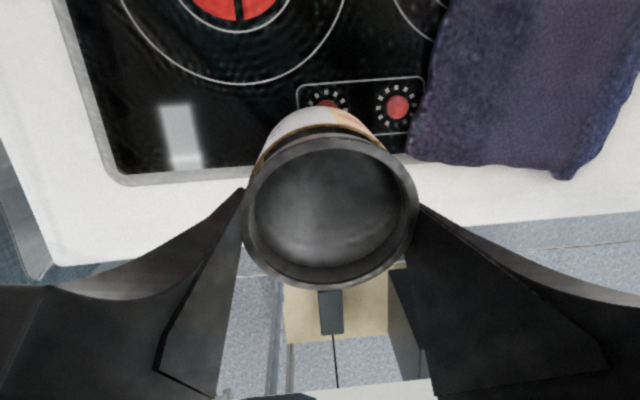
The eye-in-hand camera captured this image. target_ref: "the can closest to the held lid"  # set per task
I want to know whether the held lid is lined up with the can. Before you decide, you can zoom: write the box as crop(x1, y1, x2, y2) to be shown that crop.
crop(160, 40, 480, 360)
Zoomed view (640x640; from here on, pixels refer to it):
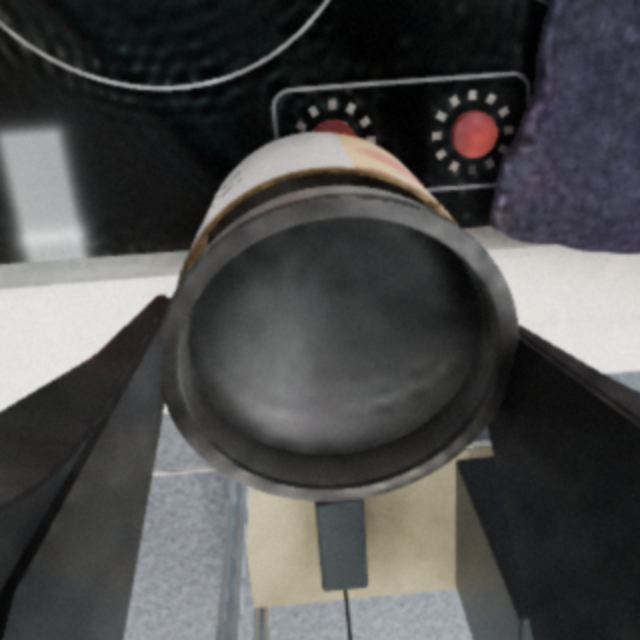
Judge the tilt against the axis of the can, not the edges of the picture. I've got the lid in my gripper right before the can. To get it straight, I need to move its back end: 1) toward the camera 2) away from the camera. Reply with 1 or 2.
1
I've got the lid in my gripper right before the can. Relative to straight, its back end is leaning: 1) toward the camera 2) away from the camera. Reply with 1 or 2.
2
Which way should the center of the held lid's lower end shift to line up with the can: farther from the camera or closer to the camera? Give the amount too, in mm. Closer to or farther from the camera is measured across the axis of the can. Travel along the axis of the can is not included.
0.9 mm farther
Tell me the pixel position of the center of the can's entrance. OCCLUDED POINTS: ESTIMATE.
(331, 323)
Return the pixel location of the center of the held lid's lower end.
(334, 333)
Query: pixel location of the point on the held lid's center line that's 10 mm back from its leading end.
(340, 361)
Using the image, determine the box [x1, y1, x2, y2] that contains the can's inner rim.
[180, 173, 480, 450]
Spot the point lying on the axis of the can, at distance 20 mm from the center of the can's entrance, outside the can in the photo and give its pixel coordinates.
(339, 366)
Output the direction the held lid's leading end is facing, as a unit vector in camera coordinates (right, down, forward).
[-0.09, -0.50, 0.86]
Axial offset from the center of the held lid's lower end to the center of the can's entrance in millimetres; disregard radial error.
7.1 mm
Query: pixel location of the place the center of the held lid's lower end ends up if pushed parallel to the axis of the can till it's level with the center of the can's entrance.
(332, 319)
